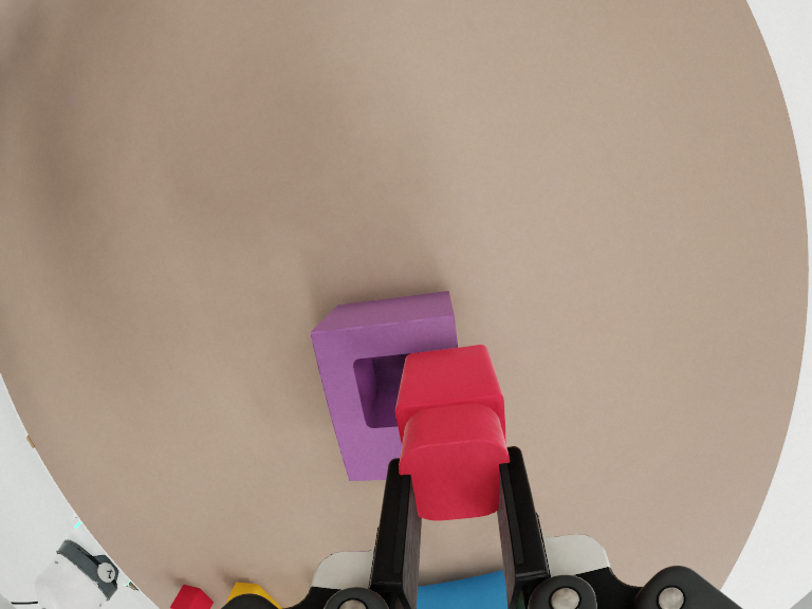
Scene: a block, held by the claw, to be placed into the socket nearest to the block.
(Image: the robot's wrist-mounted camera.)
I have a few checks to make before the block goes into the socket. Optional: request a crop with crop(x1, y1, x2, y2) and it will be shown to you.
crop(330, 280, 610, 560)
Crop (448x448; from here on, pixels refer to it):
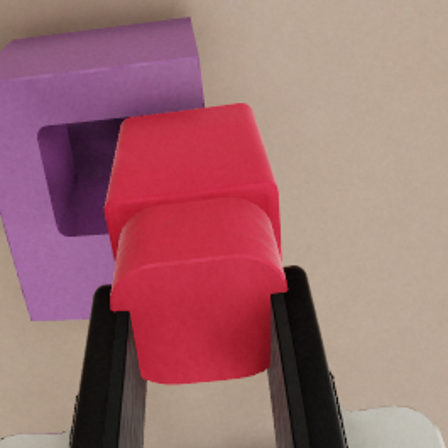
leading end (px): x=193, y=169
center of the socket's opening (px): x=109, y=179
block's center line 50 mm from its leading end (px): x=200, y=306
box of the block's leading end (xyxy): [118, 100, 261, 230]
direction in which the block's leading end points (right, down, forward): [0.08, -0.23, 0.97]
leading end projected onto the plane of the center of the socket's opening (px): x=192, y=166
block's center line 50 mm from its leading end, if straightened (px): x=205, y=307

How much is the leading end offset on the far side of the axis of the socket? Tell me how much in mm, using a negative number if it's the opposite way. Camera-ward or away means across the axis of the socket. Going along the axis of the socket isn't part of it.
-4.6

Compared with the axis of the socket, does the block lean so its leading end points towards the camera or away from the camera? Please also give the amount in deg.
0 degrees

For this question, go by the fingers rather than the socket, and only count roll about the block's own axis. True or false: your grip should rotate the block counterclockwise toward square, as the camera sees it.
False

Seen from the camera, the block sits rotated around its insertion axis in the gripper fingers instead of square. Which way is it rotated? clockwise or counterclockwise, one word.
counterclockwise

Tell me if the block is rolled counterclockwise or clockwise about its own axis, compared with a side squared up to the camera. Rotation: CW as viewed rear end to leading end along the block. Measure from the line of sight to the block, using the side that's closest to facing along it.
counterclockwise
